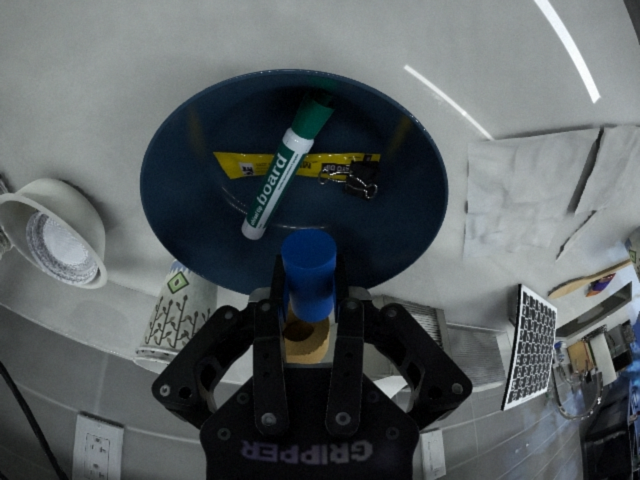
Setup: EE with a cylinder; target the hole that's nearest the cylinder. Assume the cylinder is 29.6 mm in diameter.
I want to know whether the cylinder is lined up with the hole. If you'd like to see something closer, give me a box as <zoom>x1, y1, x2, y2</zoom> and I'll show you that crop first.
<zoom>230, 210, 380, 360</zoom>
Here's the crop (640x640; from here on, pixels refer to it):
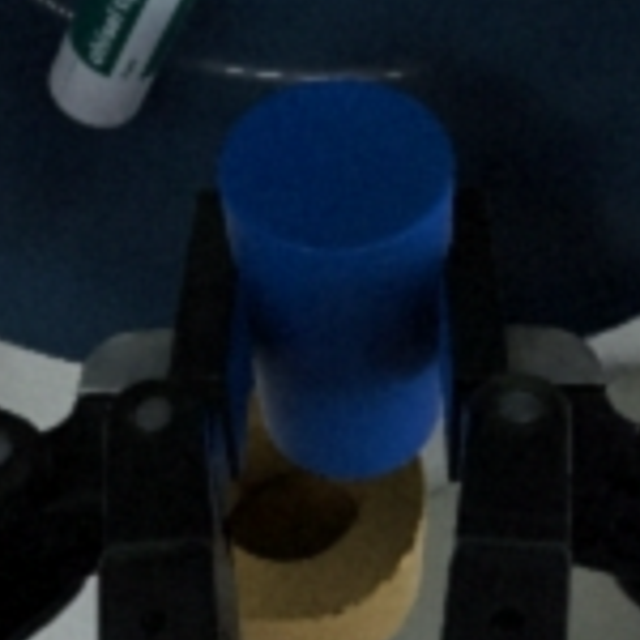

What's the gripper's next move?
Swing the cylinder's tail end 4° closer to the camera, pivoting on its leading end. Shift the cylinder 14.0 mm left and 5.1 mm farther from the camera. Then guide it straight in.

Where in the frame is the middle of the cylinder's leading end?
(351,401)

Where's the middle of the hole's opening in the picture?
(285,489)

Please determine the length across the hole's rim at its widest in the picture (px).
155

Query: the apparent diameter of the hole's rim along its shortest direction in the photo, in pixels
141

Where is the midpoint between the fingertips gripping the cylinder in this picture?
(343,238)

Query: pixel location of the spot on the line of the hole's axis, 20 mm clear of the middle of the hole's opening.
(277,450)

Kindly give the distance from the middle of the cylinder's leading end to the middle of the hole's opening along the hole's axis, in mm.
47.5

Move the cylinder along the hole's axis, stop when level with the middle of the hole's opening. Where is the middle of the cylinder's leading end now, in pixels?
(357,502)
